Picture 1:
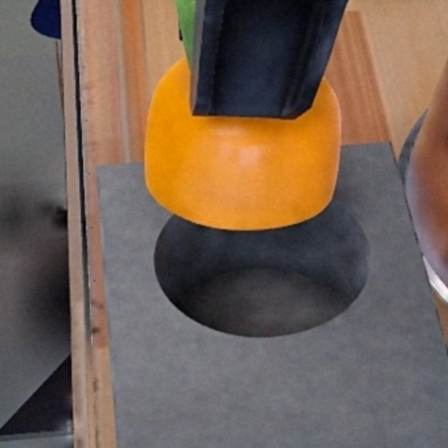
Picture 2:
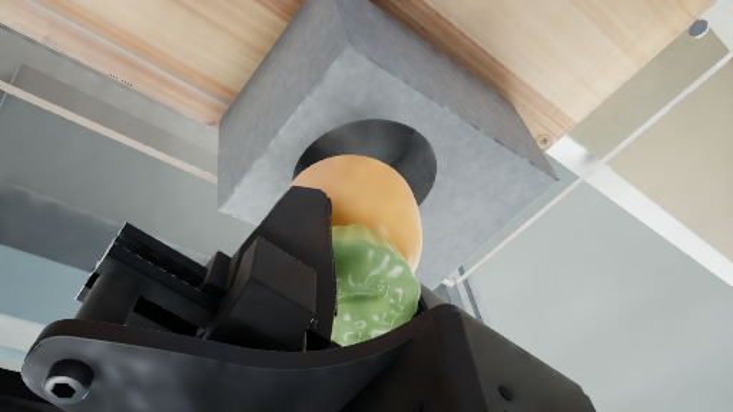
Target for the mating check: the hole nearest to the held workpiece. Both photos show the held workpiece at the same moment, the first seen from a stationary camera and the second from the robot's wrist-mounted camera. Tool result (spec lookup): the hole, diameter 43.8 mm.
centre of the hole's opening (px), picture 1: (262, 256)
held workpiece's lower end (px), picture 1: (239, 186)
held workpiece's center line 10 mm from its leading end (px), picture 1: (243, 141)
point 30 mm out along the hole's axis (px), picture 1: (263, 146)
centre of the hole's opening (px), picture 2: (366, 180)
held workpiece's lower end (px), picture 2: (349, 214)
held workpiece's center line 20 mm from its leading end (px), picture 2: (350, 254)
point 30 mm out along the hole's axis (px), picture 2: (385, 254)
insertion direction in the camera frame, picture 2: [-0.17, -0.67, 0.72]
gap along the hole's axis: 14.3 mm
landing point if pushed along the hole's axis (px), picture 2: (342, 181)
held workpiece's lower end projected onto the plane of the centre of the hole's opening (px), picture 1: (239, 236)
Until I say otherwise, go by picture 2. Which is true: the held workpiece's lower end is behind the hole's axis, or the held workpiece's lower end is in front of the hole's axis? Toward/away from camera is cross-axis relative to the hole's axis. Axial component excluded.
in front
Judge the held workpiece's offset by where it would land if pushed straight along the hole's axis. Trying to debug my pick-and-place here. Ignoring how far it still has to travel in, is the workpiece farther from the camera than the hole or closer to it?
Closer
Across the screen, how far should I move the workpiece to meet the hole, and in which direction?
7.0 mm to the right
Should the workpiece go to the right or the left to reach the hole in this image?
The right
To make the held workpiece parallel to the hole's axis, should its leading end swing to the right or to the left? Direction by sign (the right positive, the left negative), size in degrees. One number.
-5
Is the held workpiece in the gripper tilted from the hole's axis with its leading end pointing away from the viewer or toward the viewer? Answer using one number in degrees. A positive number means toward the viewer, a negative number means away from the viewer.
-16
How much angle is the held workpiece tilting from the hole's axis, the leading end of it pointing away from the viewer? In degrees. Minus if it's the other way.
16
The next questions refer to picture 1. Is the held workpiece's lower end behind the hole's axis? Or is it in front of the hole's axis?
behind
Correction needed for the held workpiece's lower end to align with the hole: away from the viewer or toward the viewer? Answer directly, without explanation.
toward
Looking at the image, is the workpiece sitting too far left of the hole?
Yes
